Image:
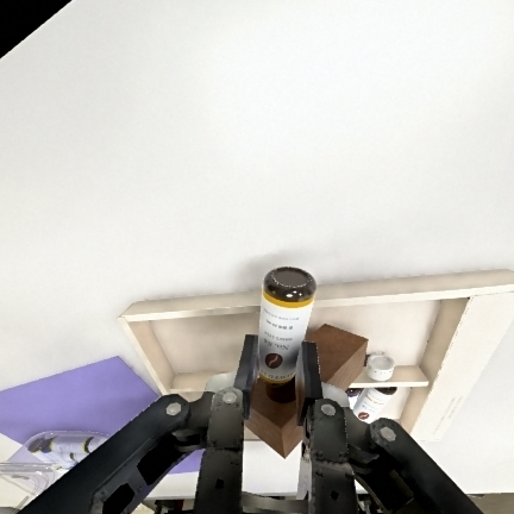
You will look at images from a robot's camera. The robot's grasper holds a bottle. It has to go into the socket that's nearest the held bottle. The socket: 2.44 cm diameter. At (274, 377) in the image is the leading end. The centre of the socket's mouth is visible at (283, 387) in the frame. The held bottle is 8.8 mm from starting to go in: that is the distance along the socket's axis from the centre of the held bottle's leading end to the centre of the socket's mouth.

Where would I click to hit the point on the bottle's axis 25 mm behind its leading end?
(279, 349)

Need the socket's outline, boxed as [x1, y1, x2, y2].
[265, 374, 302, 402]

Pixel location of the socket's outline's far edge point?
(282, 374)

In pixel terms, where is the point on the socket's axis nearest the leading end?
(282, 378)

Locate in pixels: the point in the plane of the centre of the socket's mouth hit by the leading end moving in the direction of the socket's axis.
(275, 386)

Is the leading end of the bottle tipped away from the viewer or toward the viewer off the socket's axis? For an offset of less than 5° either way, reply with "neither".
Away

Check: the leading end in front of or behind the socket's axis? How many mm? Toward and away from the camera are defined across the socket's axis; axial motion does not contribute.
2 mm behind

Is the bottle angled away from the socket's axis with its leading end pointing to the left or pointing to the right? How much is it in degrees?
10° left

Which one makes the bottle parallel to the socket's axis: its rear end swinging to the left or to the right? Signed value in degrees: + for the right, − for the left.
-10

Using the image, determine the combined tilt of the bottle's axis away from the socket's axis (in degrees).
12
